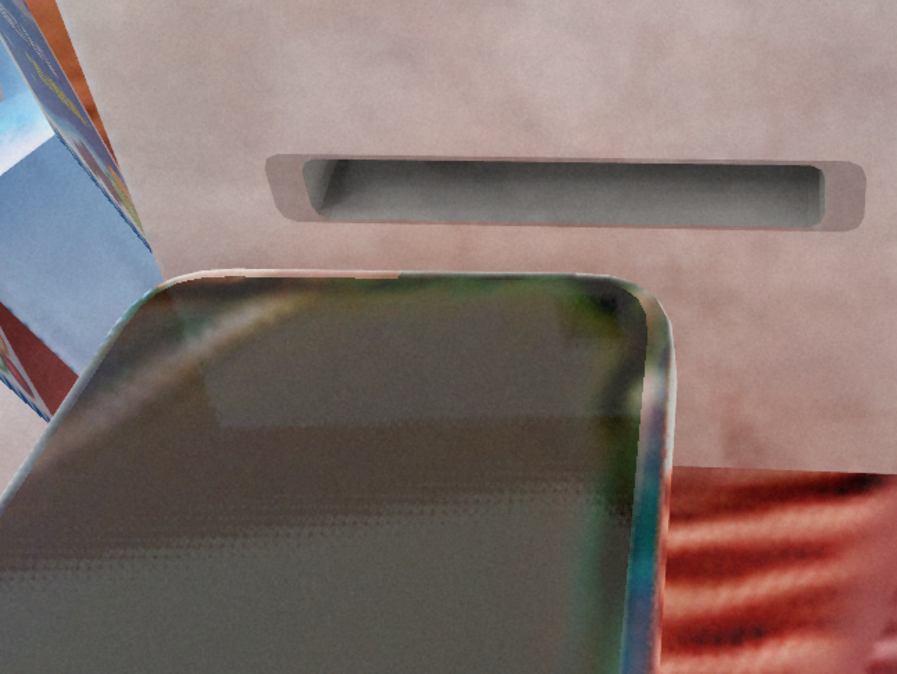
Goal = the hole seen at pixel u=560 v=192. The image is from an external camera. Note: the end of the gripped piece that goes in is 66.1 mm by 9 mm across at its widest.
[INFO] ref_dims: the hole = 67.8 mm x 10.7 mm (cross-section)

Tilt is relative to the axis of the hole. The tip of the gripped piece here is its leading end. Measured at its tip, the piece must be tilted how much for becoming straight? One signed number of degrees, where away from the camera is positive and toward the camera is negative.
-3°

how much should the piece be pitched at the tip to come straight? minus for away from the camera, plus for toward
+3°

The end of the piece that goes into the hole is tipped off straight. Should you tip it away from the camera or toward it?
toward

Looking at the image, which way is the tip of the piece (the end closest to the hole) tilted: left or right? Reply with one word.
right

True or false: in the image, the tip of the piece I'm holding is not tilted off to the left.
True

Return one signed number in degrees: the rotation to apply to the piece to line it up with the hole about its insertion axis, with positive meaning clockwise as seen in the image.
3

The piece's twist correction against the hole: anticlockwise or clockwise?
The twist correction is clockwise.

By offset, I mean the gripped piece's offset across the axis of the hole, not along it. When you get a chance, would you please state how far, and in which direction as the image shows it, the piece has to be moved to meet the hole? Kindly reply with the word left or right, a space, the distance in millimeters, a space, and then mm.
right 15.3 mm

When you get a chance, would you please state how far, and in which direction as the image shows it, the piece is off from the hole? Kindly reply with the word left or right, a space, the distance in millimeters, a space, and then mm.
left 15.3 mm

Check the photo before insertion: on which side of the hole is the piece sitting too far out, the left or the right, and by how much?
The left, 15.3 mm
